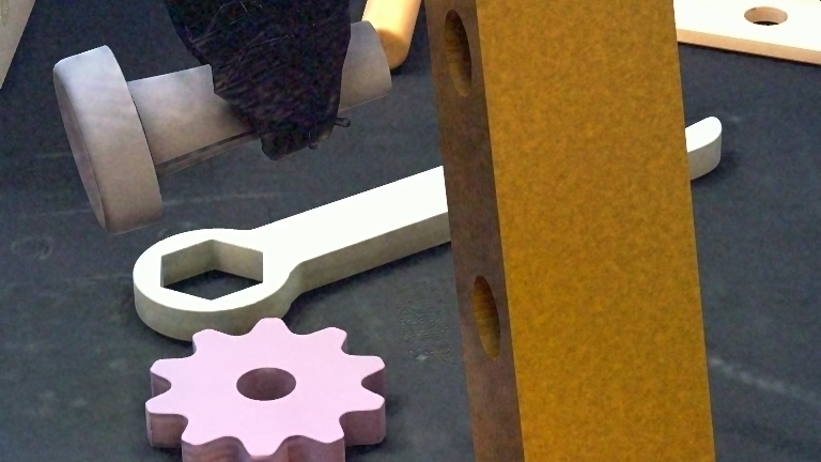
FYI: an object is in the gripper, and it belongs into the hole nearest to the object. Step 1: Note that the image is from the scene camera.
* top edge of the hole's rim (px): [451, 9]
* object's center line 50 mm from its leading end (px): [110, 140]
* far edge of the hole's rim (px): [446, 54]
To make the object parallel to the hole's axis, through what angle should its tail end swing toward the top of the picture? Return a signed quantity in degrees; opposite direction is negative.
8
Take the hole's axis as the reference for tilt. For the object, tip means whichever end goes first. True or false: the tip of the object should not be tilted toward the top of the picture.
True
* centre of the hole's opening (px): [458, 53]
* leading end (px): [378, 56]
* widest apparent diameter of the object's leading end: 78 px
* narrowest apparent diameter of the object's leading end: 15 px
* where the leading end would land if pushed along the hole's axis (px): [460, 43]
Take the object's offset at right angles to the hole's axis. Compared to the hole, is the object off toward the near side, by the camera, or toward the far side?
Toward the near side, 2.8 mm.
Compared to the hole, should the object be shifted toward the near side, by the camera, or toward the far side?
Toward the far side, 2.8 mm.
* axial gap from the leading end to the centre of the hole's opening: 15.4 mm
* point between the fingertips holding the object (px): [277, 137]
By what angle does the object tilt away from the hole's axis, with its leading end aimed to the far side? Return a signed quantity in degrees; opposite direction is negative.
-3
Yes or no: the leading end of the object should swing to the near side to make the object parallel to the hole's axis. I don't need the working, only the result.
no
